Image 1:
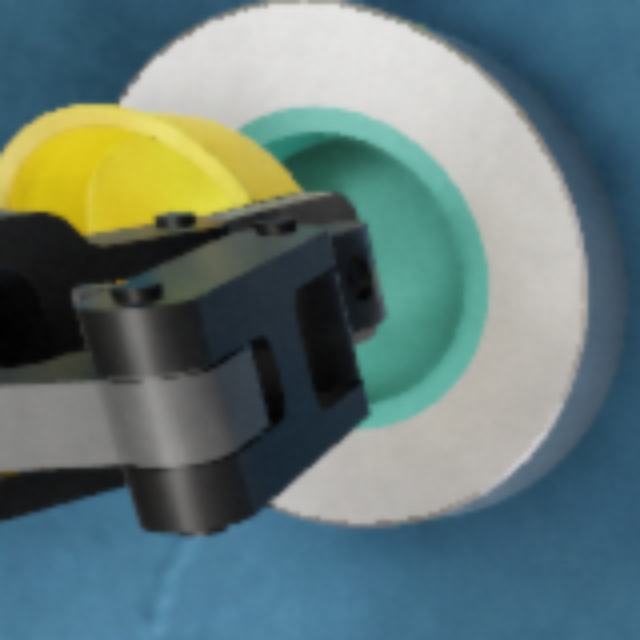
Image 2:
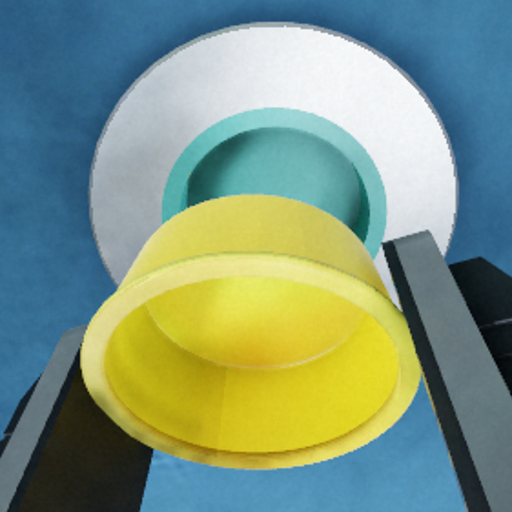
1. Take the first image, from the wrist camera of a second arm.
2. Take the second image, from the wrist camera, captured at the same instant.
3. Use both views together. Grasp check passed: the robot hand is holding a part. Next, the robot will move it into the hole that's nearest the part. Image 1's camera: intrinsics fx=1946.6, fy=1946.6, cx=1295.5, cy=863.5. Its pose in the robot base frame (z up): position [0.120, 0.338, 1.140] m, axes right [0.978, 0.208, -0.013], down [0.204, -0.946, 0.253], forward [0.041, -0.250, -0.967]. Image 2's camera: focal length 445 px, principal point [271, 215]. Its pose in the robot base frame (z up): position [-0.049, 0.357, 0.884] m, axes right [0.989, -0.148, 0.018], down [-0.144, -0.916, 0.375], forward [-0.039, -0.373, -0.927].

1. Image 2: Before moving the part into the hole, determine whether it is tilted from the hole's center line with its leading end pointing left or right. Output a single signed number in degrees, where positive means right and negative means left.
1

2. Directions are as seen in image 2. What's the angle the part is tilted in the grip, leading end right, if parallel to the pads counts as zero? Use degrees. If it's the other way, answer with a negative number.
0

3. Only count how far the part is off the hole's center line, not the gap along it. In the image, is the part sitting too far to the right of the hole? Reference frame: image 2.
No

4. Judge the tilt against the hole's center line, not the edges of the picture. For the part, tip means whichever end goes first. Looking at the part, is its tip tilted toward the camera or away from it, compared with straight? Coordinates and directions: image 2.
toward

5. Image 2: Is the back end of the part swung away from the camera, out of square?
Yes

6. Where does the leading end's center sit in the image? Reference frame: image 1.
[210, 252]

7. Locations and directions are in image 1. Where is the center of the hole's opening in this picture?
[333, 271]

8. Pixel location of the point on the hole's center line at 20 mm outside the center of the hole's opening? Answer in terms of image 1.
[274, 266]

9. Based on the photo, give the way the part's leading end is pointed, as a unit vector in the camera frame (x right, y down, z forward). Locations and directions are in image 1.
[0.11, -0.44, 0.89]

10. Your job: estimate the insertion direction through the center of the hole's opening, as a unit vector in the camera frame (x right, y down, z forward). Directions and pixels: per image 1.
[0.01, -0.25, 0.97]

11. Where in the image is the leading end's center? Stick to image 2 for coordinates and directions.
[256, 291]

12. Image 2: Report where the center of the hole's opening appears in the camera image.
[274, 221]

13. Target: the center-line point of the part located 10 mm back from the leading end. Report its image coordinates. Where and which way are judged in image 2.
[254, 337]

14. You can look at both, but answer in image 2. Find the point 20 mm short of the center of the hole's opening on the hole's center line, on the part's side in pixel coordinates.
[277, 260]

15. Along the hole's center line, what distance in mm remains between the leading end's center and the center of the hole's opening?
32.1 mm

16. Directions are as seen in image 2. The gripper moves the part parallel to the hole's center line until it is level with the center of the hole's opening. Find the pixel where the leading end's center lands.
[258, 220]

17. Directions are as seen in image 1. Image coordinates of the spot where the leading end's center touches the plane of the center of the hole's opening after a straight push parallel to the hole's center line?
[311, 261]
